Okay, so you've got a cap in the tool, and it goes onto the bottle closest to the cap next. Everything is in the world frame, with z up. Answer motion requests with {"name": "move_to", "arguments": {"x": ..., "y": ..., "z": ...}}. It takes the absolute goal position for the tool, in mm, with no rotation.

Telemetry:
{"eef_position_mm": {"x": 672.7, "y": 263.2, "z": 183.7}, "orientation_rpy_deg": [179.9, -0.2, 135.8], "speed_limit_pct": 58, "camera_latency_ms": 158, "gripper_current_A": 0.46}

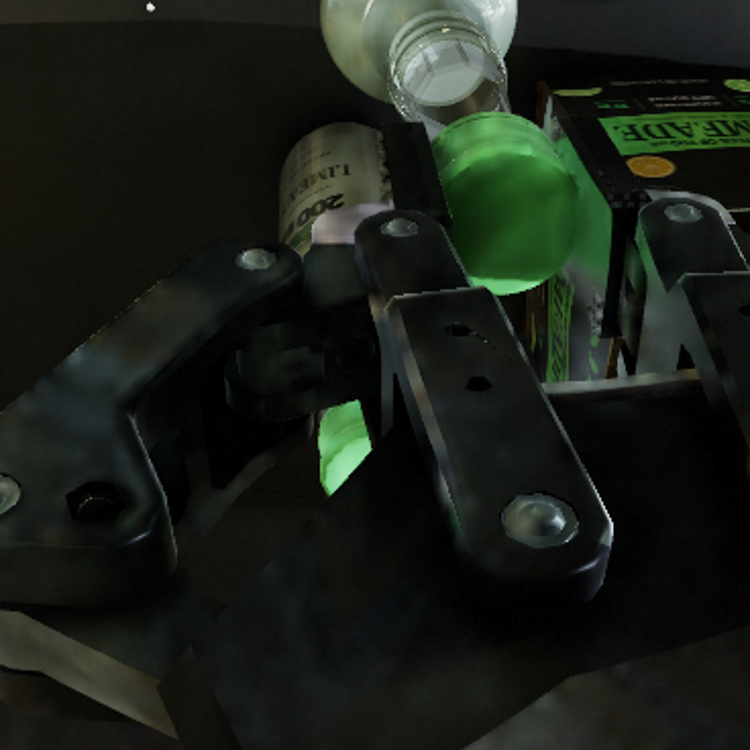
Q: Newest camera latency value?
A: 158 ms
